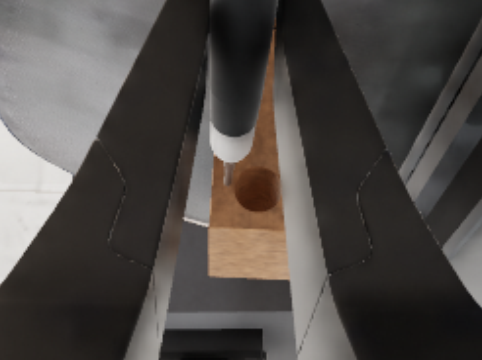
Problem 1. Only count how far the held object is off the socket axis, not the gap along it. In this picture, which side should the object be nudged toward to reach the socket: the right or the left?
It should be nudged toward the right.
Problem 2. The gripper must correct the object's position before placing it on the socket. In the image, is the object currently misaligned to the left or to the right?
To the left
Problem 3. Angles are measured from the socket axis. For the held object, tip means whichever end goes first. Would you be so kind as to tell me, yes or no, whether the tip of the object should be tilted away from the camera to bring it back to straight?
Yes
